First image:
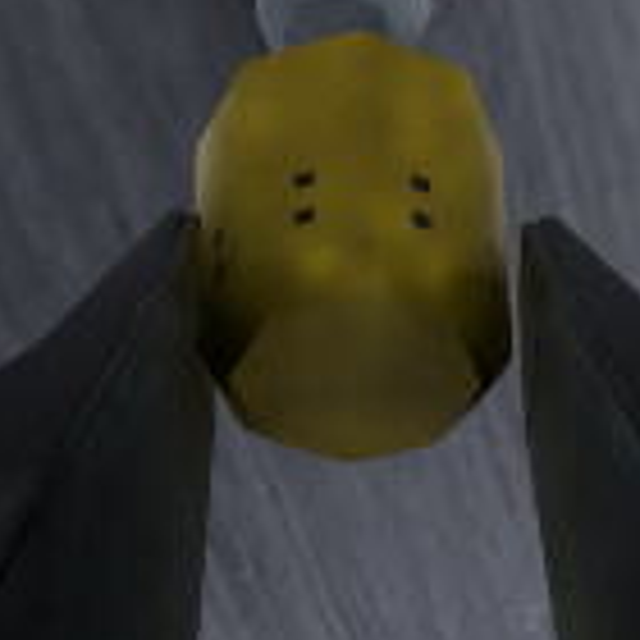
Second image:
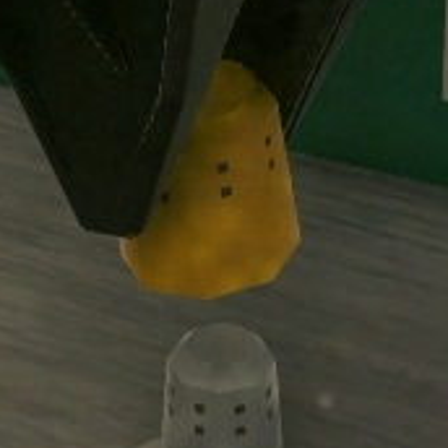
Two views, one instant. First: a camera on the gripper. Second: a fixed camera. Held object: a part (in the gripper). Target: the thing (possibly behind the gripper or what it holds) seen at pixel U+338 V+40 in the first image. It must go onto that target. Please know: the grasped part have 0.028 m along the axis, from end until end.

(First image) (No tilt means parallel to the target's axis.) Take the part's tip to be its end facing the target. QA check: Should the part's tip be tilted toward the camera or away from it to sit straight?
The tip should be tilted 4.6° away from the camera.
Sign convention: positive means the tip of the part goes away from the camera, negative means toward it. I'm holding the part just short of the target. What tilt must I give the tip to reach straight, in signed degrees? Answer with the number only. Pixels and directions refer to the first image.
4.6
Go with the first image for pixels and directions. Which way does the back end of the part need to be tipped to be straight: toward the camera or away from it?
The back end needs to be tipped toward the camera.
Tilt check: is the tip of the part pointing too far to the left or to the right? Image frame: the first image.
left
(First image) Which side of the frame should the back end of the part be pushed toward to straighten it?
Left
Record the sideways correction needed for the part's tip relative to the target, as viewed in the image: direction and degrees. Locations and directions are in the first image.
Right, 3.6°
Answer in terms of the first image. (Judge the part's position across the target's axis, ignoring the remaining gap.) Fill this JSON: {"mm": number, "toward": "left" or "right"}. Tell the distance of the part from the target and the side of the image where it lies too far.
{"mm": 2, "toward": "right"}
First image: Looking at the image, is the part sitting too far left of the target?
No
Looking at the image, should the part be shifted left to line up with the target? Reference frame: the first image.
Yes
